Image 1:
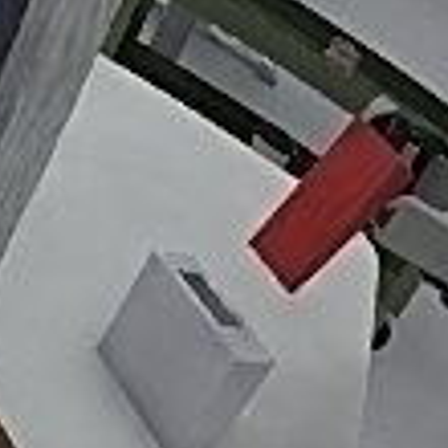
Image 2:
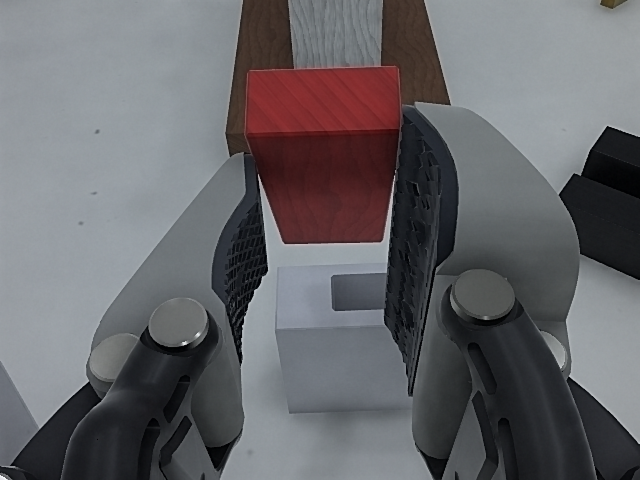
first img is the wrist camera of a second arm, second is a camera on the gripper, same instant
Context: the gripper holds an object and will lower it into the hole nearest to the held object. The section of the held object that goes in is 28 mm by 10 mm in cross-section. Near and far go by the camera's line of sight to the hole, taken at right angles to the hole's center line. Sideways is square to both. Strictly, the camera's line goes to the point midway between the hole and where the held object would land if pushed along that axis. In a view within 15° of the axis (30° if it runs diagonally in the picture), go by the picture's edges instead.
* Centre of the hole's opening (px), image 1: (209, 298)
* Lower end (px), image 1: (269, 268)
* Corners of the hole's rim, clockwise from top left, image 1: (176, 269), (199, 272), (243, 328), (220, 326)
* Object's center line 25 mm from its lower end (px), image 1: (312, 223)
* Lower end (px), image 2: (332, 235)
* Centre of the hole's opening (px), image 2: (382, 290)
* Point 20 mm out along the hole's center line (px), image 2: (384, 249)
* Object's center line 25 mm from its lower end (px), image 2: (329, 198)
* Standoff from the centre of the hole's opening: 28.9 mm
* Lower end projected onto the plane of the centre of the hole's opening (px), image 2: (335, 297)
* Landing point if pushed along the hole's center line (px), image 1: (233, 325)
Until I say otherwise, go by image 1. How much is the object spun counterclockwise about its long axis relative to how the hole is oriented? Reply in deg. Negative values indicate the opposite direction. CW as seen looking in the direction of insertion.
-2
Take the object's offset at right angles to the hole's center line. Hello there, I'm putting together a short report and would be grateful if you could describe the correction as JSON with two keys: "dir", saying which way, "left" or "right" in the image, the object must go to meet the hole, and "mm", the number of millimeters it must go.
{"dir": "left", "mm": 13.5}
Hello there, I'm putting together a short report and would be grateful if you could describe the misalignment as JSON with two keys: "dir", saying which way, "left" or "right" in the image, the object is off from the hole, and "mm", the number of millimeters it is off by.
{"dir": "right", "mm": 13.5}
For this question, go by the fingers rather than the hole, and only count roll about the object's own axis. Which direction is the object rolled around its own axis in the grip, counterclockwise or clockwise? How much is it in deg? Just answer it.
0°
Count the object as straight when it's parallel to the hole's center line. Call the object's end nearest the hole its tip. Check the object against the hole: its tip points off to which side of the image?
Left
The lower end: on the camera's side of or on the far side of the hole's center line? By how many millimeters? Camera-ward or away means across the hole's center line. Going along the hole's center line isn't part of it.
6.8 mm to the camera's side
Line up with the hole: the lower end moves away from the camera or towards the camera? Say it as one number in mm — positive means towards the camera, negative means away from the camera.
-6.8
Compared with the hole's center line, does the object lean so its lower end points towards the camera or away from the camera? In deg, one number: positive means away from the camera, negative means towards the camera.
-17
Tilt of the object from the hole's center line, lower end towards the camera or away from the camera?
Towards
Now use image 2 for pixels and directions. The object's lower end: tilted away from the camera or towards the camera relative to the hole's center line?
Away
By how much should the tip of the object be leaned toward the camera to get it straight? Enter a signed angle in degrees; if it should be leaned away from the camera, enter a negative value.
21°
